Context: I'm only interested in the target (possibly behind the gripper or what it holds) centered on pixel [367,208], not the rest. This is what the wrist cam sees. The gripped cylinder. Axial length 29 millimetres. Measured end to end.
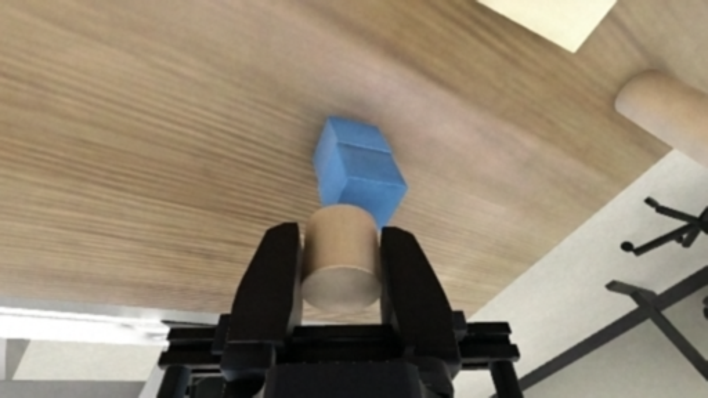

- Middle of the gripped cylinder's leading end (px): [341, 228]
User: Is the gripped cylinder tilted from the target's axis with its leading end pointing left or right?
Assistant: Right
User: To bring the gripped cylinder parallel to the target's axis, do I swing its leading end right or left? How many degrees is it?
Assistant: Left, 11°
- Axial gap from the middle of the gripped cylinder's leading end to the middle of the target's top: 11.7 mm
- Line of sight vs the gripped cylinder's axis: 48°
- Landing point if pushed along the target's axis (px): [335, 208]
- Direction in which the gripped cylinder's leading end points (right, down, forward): [-0.03, -0.68, 0.73]
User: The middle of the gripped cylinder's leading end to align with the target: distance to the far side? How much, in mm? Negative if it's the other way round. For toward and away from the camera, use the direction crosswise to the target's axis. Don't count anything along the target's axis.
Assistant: 5.6
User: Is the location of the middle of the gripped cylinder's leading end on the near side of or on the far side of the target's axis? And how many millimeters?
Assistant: Near side, 5.6 mm
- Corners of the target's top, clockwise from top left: [348, 178], [410, 188], [383, 233], [325, 227]
